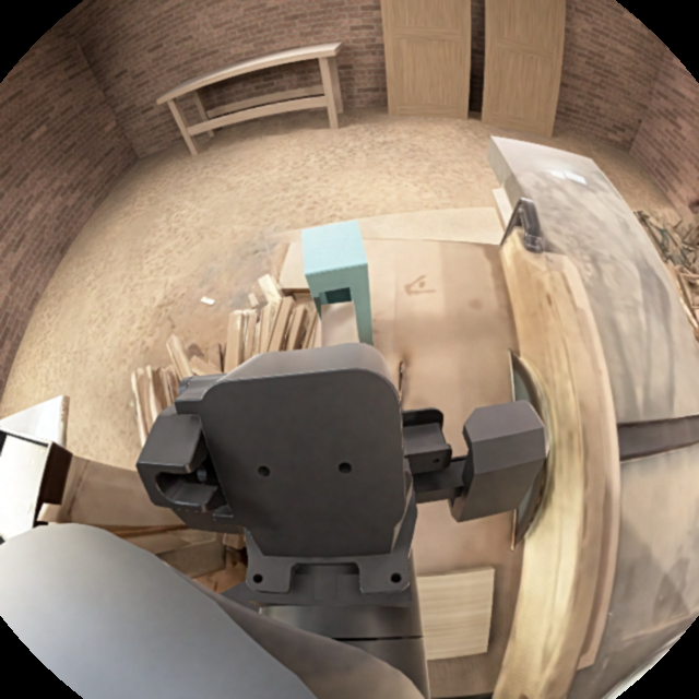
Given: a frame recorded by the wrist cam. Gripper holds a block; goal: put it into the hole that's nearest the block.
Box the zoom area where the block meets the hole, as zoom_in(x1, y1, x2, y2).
zoom_in(260, 240, 400, 380)
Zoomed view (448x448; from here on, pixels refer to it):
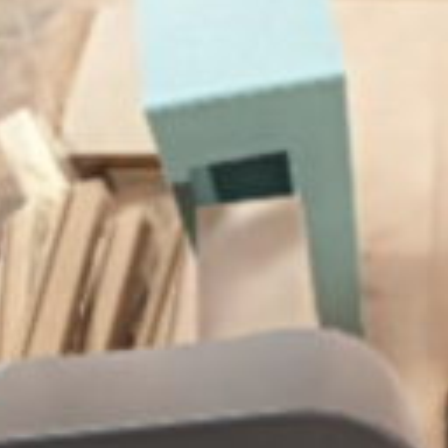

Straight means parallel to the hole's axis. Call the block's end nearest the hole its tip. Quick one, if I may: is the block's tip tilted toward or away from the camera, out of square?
Away

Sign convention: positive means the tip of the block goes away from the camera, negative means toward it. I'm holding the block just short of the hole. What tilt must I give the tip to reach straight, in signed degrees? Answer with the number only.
-8.7

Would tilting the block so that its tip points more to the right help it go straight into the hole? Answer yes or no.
no

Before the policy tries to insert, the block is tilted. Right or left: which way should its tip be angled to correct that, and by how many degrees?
Left, 4.1 degrees

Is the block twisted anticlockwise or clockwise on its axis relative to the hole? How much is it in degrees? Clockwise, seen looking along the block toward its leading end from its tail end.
clockwise, 0.7 degrees

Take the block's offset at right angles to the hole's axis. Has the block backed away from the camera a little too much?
No

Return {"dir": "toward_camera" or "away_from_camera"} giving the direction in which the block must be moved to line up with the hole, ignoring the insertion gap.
{"dir": "away_from_camera"}
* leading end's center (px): [269, 310]
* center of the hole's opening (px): [259, 250]
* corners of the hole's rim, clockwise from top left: [187, 168], [288, 150], [314, 314], [237, 327]
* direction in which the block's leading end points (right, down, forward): [-0.06, -0.81, 0.58]
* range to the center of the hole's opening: 26.0 cm
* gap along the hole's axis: 21.7 mm
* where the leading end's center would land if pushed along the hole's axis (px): [259, 239]
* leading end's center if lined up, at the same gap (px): [269, 320]
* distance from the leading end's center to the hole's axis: 5.2 mm
